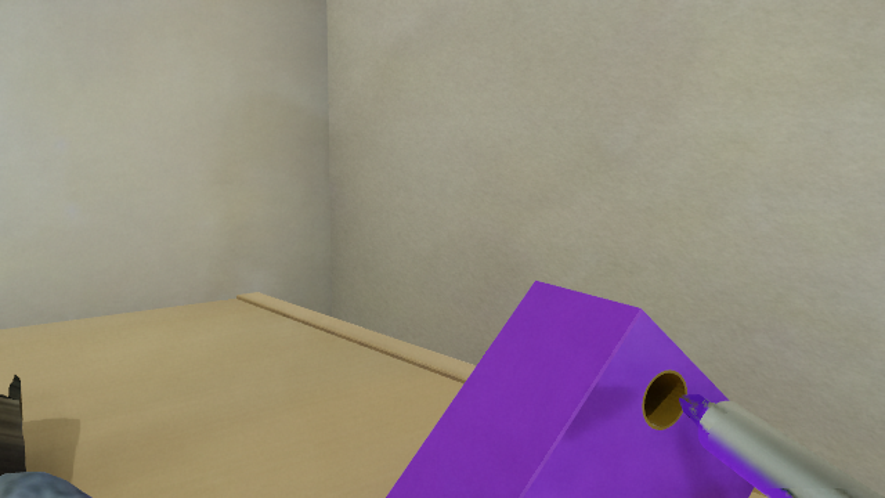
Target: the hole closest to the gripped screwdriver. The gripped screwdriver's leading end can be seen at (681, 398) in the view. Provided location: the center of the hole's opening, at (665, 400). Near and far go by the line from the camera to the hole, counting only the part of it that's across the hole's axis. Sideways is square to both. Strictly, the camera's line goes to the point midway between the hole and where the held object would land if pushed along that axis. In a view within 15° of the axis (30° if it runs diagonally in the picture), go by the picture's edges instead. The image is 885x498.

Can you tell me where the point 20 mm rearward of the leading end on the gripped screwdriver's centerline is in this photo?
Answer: (756, 449)
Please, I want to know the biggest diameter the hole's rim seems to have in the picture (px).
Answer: 56
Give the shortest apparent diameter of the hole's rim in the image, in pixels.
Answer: 39
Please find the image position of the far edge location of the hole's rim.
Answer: (682, 407)
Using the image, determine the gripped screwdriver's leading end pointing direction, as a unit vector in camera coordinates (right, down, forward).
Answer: [-0.27, -0.21, 0.94]
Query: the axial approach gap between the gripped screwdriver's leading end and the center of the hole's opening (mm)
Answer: 6
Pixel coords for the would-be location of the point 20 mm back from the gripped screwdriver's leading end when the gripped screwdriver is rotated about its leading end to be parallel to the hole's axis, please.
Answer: (777, 436)
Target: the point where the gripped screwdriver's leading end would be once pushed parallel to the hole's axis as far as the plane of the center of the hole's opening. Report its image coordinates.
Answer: (657, 388)
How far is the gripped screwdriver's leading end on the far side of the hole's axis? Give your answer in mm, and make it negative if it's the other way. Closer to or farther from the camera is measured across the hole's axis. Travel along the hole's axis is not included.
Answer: -3
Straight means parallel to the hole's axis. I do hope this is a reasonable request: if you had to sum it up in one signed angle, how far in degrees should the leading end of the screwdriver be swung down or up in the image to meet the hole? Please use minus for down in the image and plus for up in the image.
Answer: -9°
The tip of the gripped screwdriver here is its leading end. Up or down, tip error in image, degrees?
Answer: Up 9°
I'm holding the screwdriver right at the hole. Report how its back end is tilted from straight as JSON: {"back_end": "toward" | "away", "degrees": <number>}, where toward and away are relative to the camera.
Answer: {"back_end": "toward", "degrees": 9}
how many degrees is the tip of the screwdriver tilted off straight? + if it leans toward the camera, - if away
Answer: -9°
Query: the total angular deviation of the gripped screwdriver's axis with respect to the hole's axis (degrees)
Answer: 13
